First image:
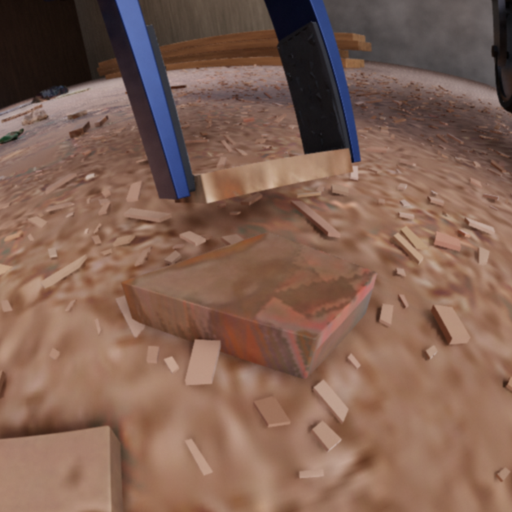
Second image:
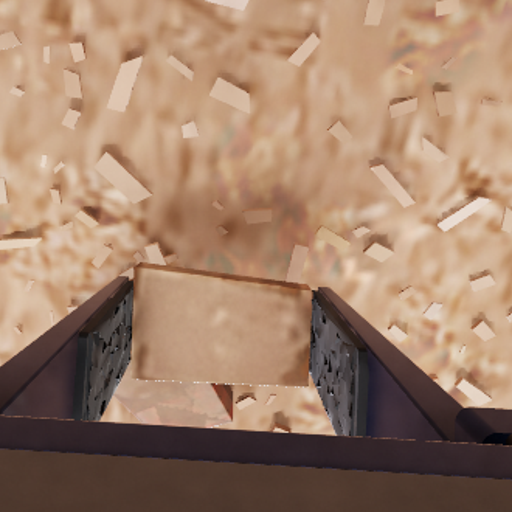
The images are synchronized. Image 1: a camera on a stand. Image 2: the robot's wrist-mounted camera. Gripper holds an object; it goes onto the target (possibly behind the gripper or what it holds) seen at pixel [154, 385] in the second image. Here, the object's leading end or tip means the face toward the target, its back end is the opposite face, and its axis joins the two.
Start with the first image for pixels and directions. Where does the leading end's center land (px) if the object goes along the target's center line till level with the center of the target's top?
(264,201)
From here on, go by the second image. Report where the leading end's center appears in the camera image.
(221,318)
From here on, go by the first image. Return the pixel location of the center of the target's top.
(254,274)
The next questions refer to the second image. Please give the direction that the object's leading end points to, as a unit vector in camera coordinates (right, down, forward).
[0.02, 0.07, 1.00]
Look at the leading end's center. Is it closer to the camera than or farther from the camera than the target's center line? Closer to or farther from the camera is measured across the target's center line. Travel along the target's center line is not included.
Closer
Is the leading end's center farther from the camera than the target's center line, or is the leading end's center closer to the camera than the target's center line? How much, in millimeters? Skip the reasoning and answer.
36.4 mm closer
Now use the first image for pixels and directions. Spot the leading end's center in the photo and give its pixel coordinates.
(263,185)
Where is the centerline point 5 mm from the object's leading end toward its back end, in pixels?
(260,171)
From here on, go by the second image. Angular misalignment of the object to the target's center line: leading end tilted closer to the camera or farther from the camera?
Farther
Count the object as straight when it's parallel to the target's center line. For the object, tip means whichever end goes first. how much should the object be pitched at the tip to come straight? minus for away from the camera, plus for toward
+21.0°
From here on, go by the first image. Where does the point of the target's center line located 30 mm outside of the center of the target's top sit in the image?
(250,153)
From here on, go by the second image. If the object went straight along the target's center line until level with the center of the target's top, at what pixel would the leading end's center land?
(222,307)
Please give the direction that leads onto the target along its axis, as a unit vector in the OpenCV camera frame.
[0.05, -0.29, 0.95]
